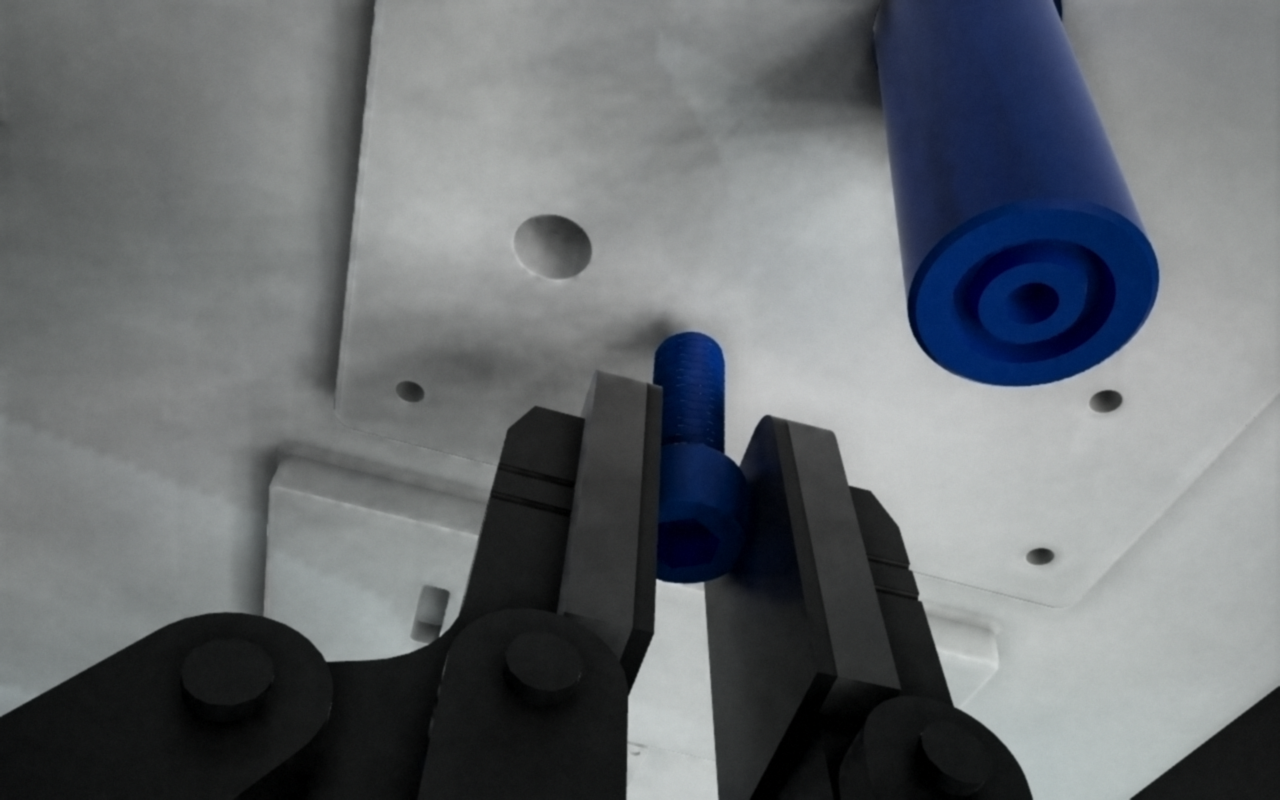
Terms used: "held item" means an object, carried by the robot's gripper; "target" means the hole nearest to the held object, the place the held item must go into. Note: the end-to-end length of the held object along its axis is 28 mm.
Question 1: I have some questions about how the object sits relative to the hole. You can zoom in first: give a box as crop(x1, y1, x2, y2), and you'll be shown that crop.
crop(470, 160, 950, 640)
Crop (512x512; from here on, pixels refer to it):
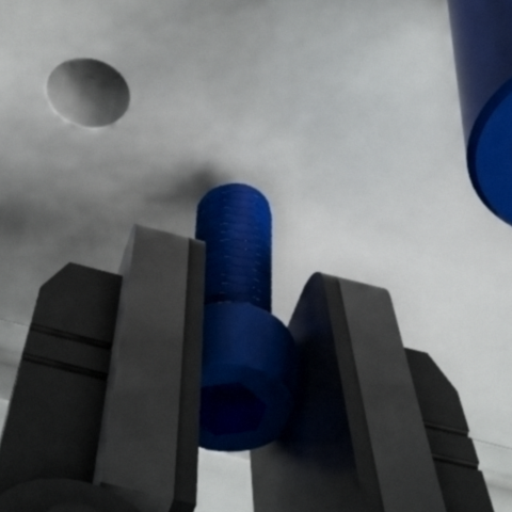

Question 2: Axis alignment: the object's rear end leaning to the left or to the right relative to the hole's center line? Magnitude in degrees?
right, 2°

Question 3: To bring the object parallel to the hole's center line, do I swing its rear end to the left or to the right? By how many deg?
left, 2°

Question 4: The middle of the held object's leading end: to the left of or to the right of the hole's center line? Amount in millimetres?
right, 18 mm

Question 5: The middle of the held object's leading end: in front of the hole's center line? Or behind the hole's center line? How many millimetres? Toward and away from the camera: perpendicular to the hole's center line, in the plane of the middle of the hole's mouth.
behind, 8 mm

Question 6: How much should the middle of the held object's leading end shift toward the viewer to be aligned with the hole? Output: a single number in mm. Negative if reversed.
8

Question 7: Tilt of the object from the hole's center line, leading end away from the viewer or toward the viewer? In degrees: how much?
away, 1°
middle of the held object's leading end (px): [234, 212]
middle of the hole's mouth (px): [87, 94]
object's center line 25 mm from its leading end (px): [227, 385]
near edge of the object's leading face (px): [241, 183]
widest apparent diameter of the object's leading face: 75 px
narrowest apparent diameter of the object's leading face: 57 px
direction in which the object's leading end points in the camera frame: [0.06, -0.68, 0.73]

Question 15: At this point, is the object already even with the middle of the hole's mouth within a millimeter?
no
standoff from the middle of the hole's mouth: 6 mm
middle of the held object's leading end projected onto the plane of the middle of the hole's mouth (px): [237, 178]
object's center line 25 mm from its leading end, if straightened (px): [216, 388]
